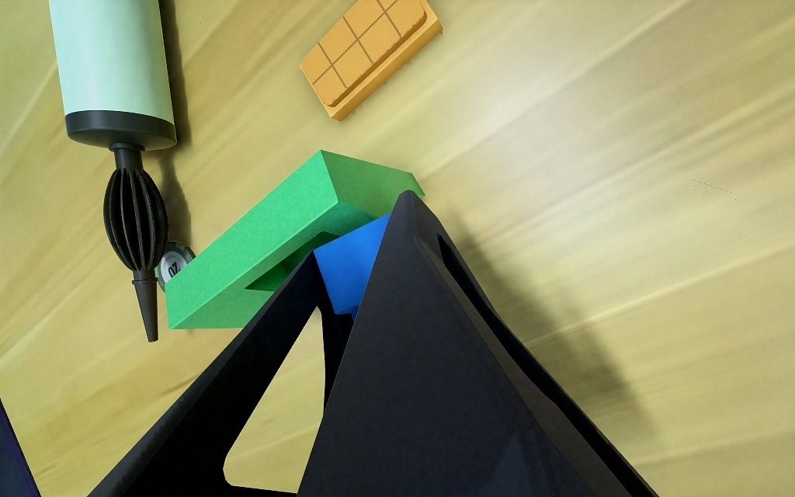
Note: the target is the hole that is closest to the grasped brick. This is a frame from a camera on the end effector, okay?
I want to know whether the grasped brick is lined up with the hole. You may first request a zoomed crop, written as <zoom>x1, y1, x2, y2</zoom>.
<zoom>140, 20, 590, 470</zoom>
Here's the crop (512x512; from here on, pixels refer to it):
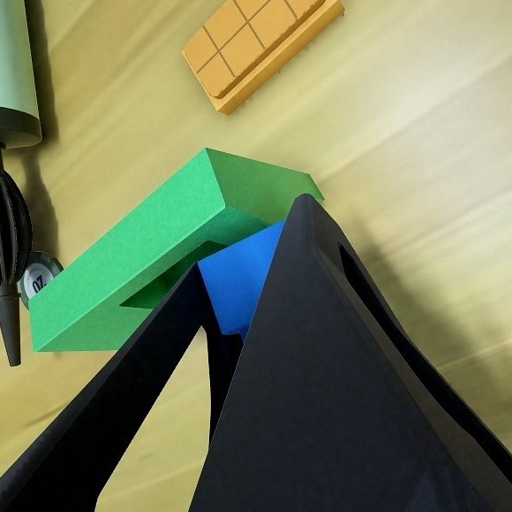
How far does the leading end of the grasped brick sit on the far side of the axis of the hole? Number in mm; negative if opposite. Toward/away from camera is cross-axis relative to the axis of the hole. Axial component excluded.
-14.5
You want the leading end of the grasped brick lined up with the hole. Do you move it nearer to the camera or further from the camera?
further
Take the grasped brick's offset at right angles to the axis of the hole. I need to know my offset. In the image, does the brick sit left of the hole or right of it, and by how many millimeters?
Right of it, 22.2 mm
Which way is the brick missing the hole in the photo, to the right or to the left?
It's missing it to the right.
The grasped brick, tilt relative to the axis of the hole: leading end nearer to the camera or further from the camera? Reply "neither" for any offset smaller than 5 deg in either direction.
nearer
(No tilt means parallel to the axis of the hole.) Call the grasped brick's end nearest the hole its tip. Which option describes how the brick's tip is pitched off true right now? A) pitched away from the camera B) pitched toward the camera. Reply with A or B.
B
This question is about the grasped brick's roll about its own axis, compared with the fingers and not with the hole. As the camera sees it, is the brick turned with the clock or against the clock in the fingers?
with
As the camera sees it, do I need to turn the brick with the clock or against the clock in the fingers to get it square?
against
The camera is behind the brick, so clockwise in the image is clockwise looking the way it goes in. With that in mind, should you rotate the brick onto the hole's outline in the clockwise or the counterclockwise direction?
Rotate it in the counterclockwise direction.
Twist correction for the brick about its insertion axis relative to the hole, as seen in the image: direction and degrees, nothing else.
counterclockwise 15.1°
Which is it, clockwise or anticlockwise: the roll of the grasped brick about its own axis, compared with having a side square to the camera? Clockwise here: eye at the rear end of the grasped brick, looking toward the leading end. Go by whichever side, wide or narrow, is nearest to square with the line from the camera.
anticlockwise
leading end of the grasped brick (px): (262, 241)
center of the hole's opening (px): (188, 280)
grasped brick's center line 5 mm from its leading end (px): (269, 258)
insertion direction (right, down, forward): [-0.35, -0.85, 0.39]
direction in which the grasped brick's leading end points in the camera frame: [-0.37, -0.89, 0.26]
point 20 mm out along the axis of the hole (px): (206, 345)
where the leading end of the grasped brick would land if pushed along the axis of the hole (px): (258, 232)
